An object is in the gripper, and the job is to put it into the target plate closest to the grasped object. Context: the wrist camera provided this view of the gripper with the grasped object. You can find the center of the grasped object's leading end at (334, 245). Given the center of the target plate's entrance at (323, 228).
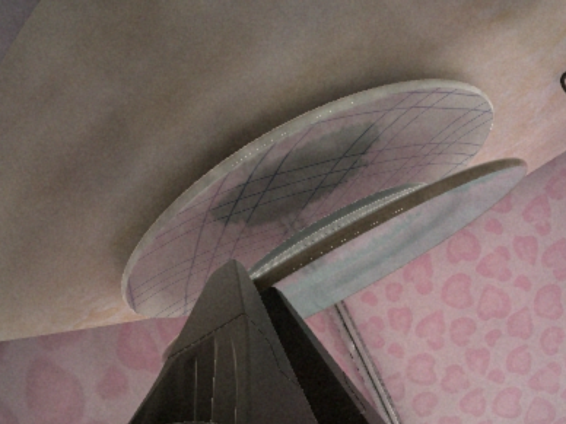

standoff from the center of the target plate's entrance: 16.6 mm

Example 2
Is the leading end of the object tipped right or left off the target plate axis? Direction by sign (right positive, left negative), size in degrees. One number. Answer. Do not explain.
-1
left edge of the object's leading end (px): (239, 298)
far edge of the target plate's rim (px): (338, 256)

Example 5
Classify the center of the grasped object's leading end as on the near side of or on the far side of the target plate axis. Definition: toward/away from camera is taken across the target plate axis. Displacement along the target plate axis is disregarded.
near side
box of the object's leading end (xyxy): [232, 180, 430, 298]

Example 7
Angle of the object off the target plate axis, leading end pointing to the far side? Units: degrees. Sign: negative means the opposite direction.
0
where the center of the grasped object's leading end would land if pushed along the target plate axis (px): (321, 221)
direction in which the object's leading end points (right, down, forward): [-0.45, -0.87, 0.19]
